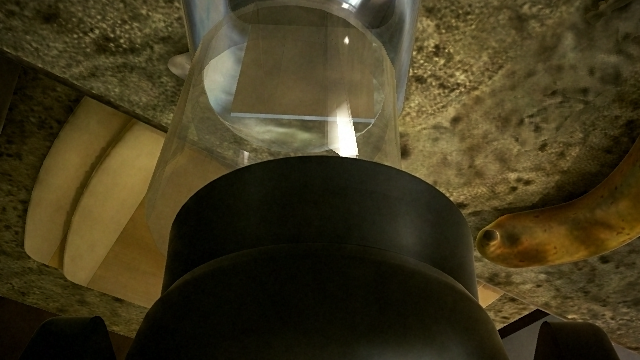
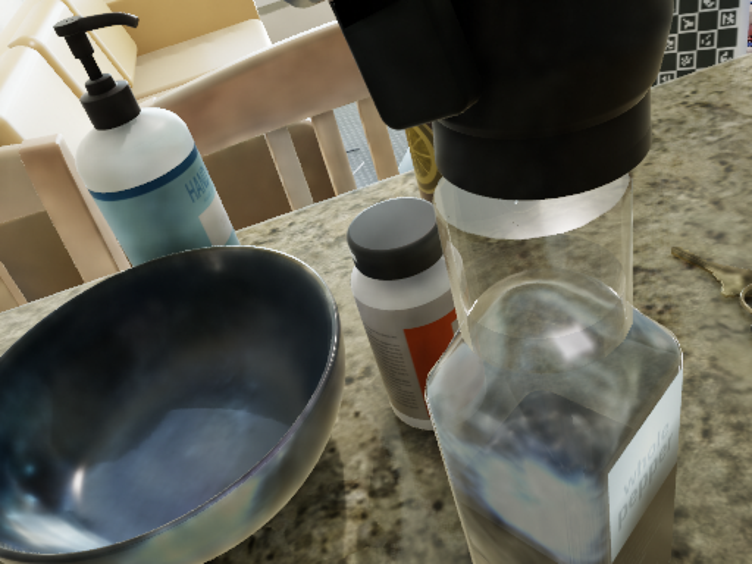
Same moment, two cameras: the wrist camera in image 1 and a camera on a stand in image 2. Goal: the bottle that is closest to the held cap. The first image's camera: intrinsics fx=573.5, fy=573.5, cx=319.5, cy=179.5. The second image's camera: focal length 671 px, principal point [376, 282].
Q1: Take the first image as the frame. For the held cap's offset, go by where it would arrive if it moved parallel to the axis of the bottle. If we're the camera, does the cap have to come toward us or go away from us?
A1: away from us
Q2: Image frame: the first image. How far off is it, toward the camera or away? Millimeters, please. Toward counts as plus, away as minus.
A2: +2 mm
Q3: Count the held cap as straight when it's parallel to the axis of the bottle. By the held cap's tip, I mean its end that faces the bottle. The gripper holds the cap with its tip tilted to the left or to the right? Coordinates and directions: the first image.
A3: The tip is tilted to the left.
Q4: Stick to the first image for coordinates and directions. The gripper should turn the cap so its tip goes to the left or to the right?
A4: So the tip goes to the right.
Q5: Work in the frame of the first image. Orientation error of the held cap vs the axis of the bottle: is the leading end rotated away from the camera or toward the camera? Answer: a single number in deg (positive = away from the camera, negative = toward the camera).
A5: -1.0
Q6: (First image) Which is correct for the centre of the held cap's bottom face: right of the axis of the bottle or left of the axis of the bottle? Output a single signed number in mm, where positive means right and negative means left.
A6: 8
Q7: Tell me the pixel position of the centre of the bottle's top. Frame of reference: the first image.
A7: [274, 239]
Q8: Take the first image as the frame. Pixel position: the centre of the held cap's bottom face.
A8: [320, 259]
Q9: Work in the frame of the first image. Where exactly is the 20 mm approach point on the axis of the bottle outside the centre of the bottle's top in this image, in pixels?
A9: [260, 349]
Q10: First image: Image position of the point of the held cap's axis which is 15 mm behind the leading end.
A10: [318, 346]
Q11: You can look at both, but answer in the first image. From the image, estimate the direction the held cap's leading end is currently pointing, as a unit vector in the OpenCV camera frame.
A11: [0.02, -0.74, 0.67]
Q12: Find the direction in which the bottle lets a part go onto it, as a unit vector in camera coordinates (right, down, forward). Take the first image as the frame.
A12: [0.05, -0.72, 0.69]
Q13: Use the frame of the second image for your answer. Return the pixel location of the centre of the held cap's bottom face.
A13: [539, 143]
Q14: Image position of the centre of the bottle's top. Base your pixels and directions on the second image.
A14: [528, 181]
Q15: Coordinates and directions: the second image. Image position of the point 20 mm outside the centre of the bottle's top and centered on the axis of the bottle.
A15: [518, 99]
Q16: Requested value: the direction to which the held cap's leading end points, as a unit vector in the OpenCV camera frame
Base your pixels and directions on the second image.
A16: [0.20, 0.77, 0.61]
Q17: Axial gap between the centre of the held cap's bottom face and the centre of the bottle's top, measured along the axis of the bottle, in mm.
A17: 5 mm
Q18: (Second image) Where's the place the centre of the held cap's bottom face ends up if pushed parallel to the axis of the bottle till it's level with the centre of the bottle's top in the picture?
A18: [540, 162]
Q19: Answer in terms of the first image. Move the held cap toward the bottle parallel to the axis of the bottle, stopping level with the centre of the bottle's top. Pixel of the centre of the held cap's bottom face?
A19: [322, 235]
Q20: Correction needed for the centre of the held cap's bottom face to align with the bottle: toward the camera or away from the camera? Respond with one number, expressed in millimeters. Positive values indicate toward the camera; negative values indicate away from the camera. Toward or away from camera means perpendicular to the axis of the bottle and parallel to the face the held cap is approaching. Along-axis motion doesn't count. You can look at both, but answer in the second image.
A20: 8
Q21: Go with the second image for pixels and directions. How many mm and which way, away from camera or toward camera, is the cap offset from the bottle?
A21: 8 mm away from the camera.
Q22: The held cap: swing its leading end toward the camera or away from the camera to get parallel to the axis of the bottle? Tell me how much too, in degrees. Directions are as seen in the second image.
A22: Away, 0.7°
